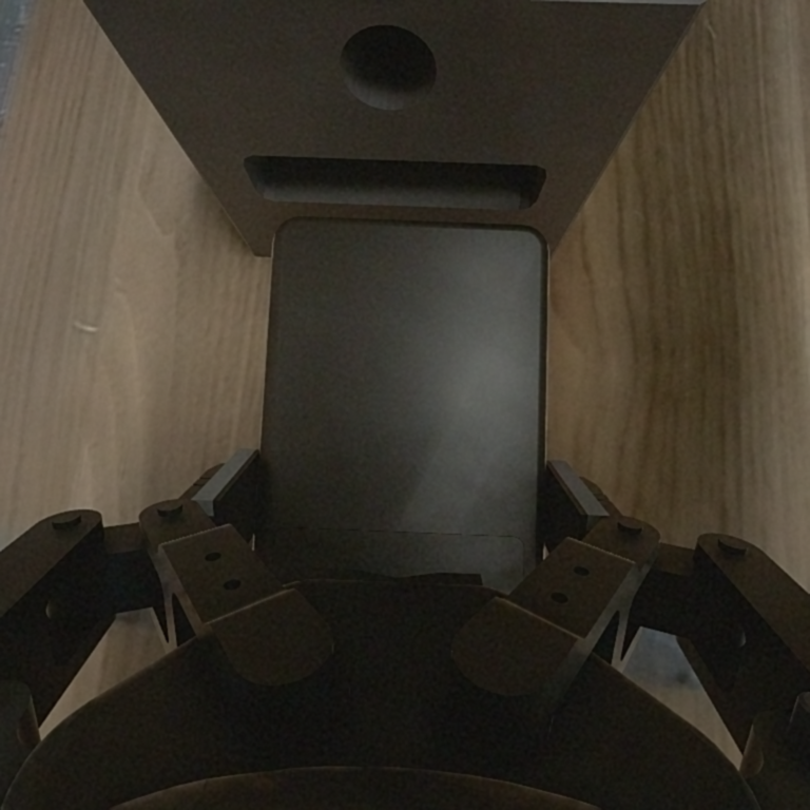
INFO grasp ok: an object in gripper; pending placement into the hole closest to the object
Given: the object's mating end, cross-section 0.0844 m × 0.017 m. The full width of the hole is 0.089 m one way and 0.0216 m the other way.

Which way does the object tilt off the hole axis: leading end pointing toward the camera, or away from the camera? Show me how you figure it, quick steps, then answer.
Leading end at (411, 227)
50 mm back along its center line: (405, 385)
If it were straight, that would be at (403, 382)
The difference has a component of 3.6 px away from the camera
At about 0.74 px/mm, that's 3.6 / 0.74 = 4.9 mm
Its tail end leans asin(4.9 / 50) = 6° that way, so its leading end points toward the camera
Final answer: toward
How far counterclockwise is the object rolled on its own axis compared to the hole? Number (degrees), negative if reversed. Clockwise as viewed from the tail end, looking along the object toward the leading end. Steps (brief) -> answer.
Across its leading end, its midline runs from (291, 222) to (532, 232)
Matched to the hole, that would run from (292, 223) to (533, 231)
So it's rolled about 1° clockwise
Final answer: -1
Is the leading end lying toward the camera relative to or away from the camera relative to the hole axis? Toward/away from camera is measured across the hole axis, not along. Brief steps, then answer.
Leading end at (411, 227), hole at (394, 184)
Gap along the axis ≈ 10.0 mm
Pushed straight in, it lands at (413, 198)
Its miss has a component of 12.9 px away from the camera
Scale that way ≈ 1.99 px/mm
Offset = 12.9 / 1.99 = 6.5 mm
Final answer: away
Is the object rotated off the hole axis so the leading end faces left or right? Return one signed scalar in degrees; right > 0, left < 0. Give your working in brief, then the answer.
Leading end at (411, 227)
50 mm back along its center line: (405, 385)
If it were straight, that would be at (403, 382)
The difference has a component of 2.3 px right
At about 3.32 px/mm, that's 2.3 / 3.32 = 0.7 mm
Its tail end leans asin(0.7 / 50) = 1° that way, so its leading end points left
Final answer: -1
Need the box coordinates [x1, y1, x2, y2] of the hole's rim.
[237, 154, 551, 210]
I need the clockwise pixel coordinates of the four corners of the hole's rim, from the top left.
(237, 154), (551, 165), (532, 210), (261, 200)
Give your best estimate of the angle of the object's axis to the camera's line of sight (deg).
65 degrees
